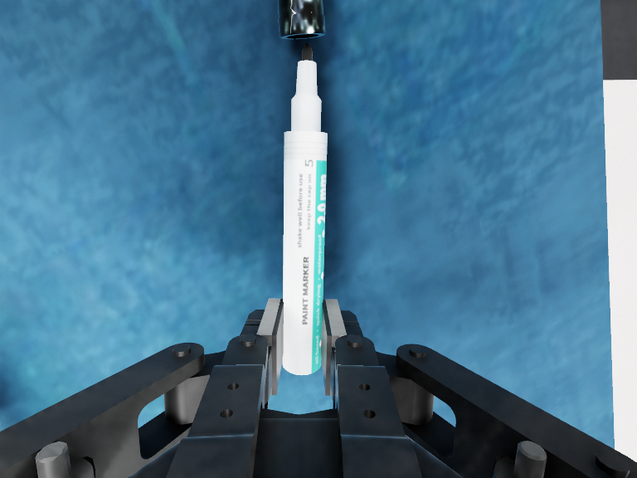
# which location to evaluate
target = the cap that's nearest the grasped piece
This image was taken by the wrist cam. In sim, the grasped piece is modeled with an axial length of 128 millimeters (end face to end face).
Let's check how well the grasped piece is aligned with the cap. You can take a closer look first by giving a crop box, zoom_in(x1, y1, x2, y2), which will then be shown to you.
zoom_in(240, 0, 370, 130)
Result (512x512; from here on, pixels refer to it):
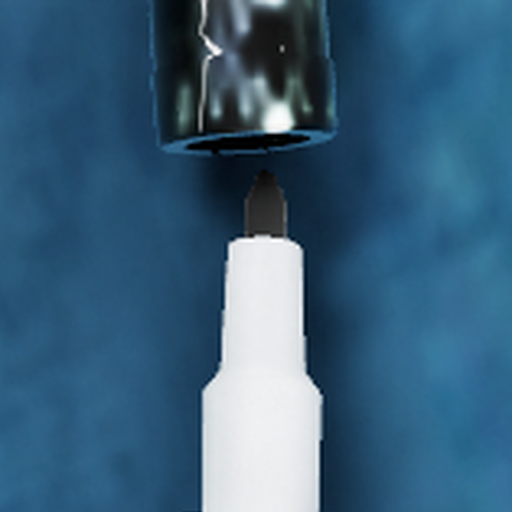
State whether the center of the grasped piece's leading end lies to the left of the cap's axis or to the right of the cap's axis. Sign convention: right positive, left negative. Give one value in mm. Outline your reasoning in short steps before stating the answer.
Leading end at (266, 172), cap at (247, 142)
Gap along the axis ≈ 2.4 mm
Pushed straight in, it lands at (264, 144)
Its miss has a component of 16.8 px right
Scale that way ≈ 10.89 px/mm
Offset = 16.8 / 10.89 = 1.5 mm
Answer: 1.5
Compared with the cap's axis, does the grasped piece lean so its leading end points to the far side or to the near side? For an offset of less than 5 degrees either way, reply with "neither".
Far side
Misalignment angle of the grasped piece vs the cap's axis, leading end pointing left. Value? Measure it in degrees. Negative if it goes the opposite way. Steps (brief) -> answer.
Leading end at (266, 172)
20 mm back along its center line: (262, 398)
If it were straight, that would be at (282, 401)
The difference has a component of 19.6 px left
At about 10.3 px/mm, that's 19.6 / 10.3 = 1.9 mm
Its tail end leans asin(1.9 / 20) = 5° that way, so its leading end points right
Answer: -5
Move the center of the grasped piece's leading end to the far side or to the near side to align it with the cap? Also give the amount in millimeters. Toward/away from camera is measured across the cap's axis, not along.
Can't tell exactly from this view: somewhere between 4.0 mm to the near side and 7.0 mm to the far side. I'd look again from closer, or from another side.
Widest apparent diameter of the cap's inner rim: 126 px
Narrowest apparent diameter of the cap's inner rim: 16 px
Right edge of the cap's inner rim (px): (311, 138)
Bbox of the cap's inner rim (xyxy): [184, 133, 310, 151]
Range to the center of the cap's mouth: 14.8 cm
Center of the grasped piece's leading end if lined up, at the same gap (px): (249, 172)
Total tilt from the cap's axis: 14 degrees
